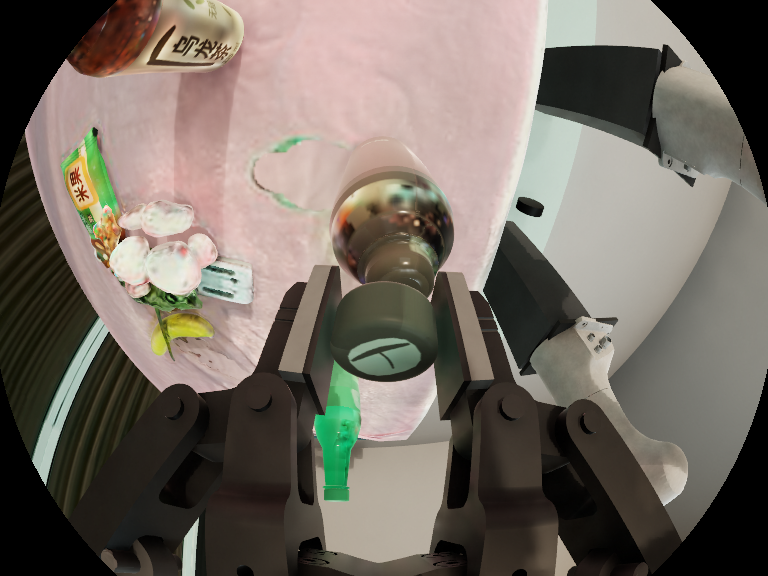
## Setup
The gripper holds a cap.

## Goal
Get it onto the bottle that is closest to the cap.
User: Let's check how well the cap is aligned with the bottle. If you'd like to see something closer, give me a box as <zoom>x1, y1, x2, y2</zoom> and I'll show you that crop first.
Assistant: <zoom>270, 190, 450, 370</zoom>
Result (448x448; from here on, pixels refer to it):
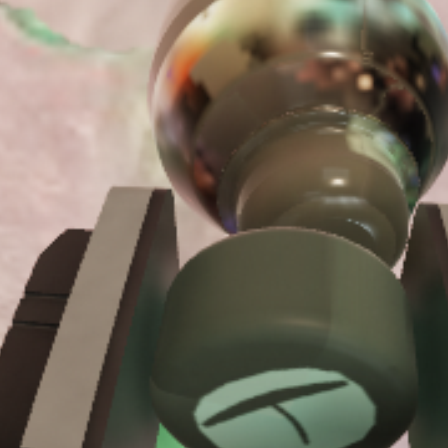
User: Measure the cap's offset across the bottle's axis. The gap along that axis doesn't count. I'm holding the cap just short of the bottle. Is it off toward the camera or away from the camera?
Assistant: It's off toward the camera.
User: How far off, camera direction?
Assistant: 6 mm too close to the camera.
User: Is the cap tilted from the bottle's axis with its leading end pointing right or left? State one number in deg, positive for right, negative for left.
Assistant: +5
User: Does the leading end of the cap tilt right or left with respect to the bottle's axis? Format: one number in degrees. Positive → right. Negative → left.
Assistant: +5
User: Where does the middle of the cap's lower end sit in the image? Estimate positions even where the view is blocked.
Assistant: [288, 313]
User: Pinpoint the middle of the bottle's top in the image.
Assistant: [329, 256]
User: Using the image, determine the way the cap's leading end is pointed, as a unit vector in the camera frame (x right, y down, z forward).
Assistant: [0.02, -0.66, 0.75]
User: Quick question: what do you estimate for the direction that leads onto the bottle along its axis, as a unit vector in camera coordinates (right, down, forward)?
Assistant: [-0.07, -0.65, 0.76]
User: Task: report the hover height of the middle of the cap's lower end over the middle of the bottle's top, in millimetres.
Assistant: 16 mm
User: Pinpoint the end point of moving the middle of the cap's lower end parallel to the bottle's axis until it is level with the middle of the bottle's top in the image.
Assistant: [280, 228]
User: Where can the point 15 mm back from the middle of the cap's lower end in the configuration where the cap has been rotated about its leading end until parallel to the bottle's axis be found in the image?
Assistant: [299, 416]
